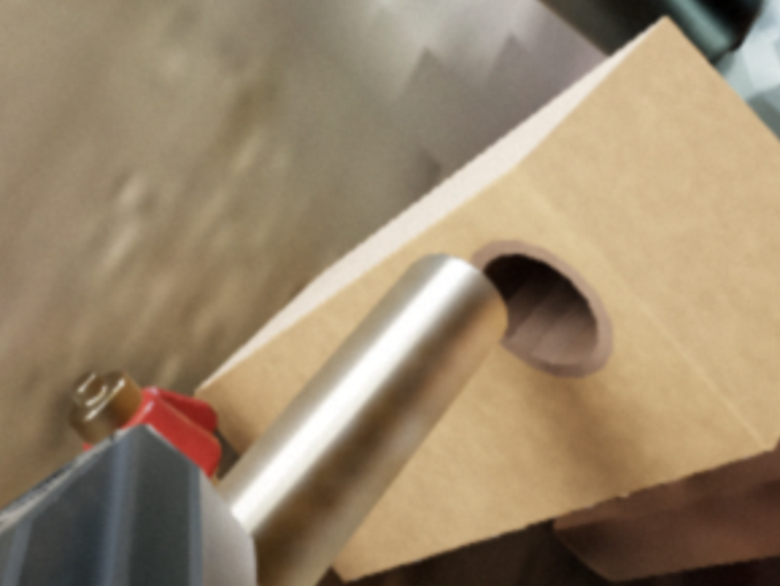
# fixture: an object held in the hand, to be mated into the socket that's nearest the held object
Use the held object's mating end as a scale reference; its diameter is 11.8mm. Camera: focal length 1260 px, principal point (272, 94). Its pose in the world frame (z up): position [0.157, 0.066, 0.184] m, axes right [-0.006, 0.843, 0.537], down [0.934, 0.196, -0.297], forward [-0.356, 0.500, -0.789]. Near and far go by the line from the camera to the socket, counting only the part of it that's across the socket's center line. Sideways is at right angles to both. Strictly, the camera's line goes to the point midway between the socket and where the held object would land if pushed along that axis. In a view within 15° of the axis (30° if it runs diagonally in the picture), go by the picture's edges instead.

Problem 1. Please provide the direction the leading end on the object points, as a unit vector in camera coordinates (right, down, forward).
[0.59, -0.50, 0.63]
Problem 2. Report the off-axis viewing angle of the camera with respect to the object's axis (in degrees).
51°
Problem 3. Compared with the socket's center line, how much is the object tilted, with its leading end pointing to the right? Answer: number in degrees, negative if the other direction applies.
-3
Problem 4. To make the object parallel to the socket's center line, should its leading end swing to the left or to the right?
right
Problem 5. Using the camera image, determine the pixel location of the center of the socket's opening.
(537, 309)
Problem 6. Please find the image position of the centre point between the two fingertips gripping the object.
(222, 534)
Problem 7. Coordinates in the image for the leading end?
(458, 297)
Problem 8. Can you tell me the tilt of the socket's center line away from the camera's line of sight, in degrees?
50°
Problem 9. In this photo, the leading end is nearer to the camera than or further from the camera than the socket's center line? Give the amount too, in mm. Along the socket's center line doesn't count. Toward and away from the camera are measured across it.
nearer, 5.1 mm
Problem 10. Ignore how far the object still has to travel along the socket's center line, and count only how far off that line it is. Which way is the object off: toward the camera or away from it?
Toward the camera, 5.1 mm.
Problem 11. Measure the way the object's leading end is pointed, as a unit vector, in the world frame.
[-0.70, 0.71, -0.03]
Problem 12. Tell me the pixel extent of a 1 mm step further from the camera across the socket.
5.7
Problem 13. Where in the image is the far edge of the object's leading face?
(436, 323)
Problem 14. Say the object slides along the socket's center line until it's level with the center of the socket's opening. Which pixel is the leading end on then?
(508, 244)
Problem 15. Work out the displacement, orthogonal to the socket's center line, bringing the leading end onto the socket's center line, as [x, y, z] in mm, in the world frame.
[6.3, 5.6, -2.0]
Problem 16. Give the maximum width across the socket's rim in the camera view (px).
140 px
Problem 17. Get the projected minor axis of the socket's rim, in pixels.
85 px
